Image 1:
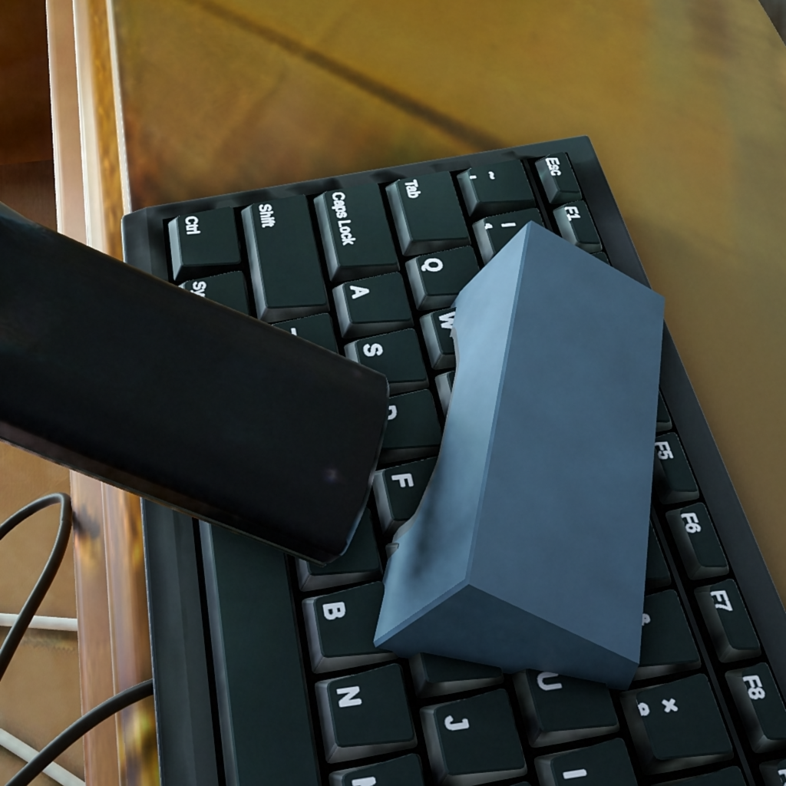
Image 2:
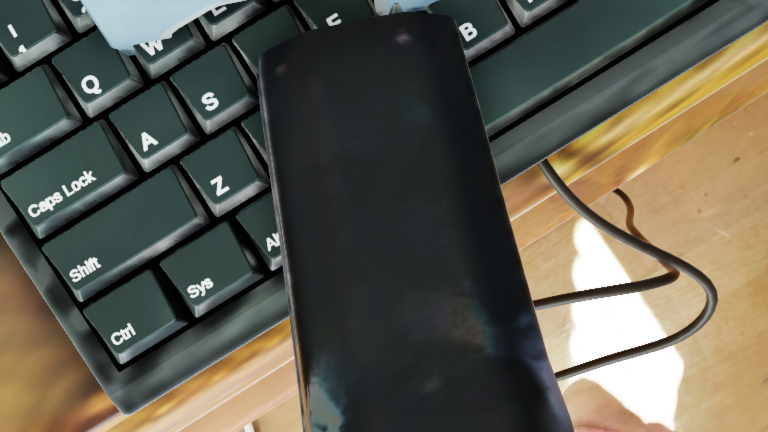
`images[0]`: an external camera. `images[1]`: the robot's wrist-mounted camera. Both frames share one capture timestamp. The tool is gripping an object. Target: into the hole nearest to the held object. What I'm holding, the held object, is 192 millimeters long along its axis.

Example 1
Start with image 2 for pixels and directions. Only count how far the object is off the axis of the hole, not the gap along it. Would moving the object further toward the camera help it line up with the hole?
No
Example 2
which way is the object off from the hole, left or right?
right
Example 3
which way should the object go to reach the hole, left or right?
left
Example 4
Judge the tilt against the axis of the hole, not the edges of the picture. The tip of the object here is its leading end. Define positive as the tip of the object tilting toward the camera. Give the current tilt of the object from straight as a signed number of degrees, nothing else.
3
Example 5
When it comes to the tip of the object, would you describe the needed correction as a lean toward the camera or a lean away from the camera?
Away
